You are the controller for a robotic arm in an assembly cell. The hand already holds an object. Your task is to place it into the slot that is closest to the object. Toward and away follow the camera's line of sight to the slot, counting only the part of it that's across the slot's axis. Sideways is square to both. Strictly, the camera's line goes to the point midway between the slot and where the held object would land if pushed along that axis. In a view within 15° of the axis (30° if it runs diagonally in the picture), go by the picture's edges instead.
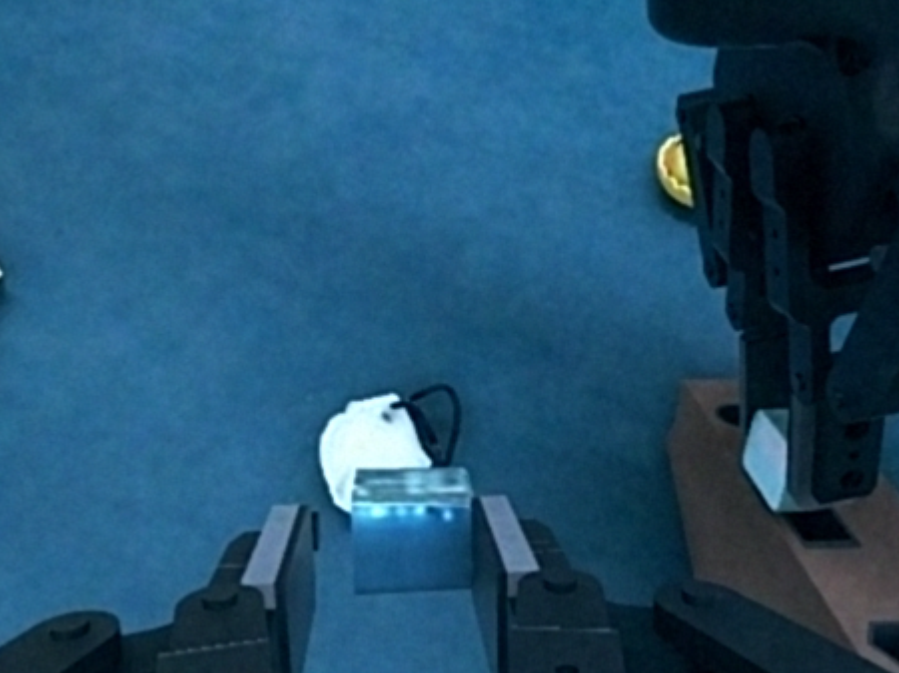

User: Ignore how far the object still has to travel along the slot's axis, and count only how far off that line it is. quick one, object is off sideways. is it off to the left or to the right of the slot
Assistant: to the left
